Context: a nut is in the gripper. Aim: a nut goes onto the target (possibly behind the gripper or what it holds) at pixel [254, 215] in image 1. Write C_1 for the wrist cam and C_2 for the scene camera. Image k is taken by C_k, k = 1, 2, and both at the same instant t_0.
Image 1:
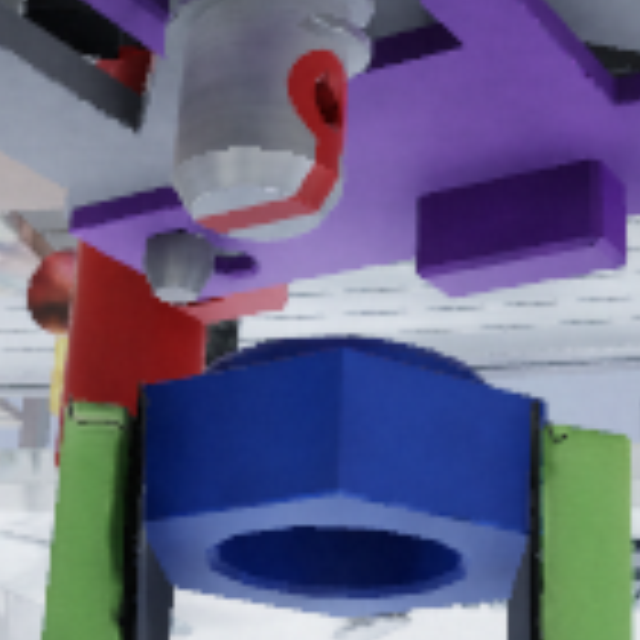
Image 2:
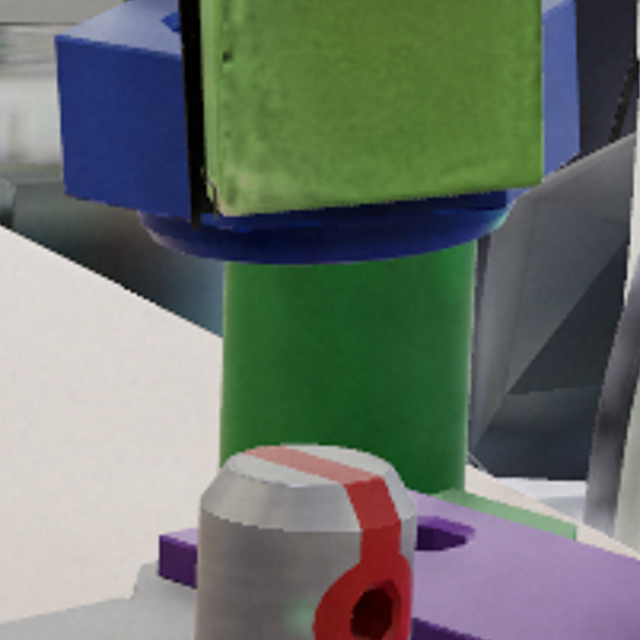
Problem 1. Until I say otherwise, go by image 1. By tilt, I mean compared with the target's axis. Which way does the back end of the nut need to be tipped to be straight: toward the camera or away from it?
The back end needs to be tipped away from the camera.

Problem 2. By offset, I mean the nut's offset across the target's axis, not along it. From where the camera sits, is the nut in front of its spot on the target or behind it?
behind

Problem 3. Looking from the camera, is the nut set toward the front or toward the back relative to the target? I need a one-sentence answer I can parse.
It is set toward the back.

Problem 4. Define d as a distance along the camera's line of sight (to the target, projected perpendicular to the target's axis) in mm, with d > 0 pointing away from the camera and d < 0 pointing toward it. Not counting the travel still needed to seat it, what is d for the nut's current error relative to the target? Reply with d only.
2

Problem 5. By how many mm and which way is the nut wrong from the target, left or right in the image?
9 mm right

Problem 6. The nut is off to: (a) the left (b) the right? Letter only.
b

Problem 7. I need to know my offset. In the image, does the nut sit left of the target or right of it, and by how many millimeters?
Right of it, 9 mm
